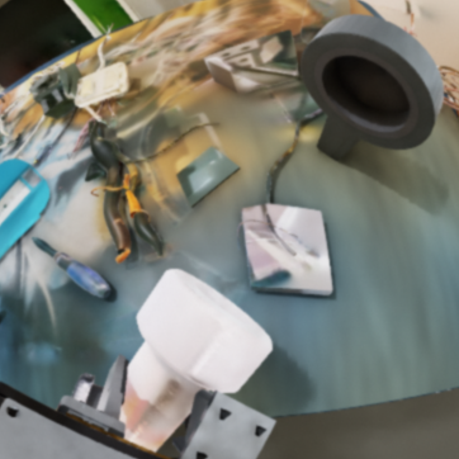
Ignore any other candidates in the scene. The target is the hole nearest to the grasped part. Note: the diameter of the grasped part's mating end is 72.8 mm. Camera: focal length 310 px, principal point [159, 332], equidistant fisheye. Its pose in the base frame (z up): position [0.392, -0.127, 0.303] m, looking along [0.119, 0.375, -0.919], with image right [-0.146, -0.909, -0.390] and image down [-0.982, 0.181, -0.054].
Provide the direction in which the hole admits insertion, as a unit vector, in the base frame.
[0.67, -0.74, 0.00]
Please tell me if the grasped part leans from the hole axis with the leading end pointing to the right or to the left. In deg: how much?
0.2 degrees right
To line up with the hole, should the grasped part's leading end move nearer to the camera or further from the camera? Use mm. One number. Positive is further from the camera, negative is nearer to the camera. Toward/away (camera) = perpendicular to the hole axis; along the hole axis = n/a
16.5
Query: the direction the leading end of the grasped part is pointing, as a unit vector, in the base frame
[0.65, -0.76, 0.11]
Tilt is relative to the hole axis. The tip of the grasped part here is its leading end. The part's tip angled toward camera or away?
toward
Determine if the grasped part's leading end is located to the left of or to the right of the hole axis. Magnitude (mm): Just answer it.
0.8 mm right
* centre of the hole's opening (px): [365, 95]
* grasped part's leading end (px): [224, 303]
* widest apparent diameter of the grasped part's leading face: 127 px
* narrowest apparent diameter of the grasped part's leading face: 15 px
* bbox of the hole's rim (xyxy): [322, 55, 409, 131]
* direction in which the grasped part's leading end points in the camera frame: [0.55, -0.78, -0.31]
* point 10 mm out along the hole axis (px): [360, 102]
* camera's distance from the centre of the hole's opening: 27.3 cm
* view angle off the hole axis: 43.8 degrees
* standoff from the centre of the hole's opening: 197.7 mm
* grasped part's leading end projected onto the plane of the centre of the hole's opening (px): [373, 84]
